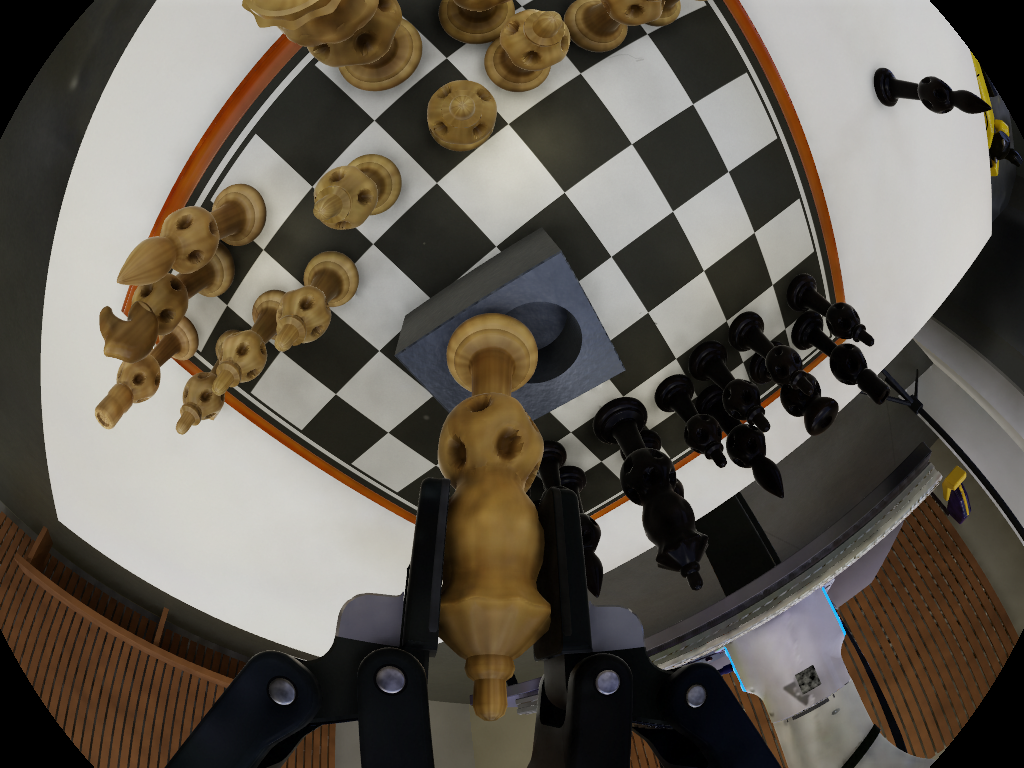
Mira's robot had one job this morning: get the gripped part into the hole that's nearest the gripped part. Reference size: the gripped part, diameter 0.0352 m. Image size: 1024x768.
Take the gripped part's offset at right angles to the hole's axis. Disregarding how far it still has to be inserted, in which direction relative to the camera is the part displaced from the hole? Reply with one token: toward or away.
toward
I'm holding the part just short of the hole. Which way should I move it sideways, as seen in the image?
Right.
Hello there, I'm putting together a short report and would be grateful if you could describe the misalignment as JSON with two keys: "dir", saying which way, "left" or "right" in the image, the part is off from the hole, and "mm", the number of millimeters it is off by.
{"dir": "left", "mm": 17.8}
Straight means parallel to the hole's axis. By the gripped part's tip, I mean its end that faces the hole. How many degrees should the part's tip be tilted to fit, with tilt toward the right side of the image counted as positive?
-4°
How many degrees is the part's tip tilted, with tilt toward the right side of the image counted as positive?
4°
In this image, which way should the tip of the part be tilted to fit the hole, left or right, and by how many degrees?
Left, 4 degrees
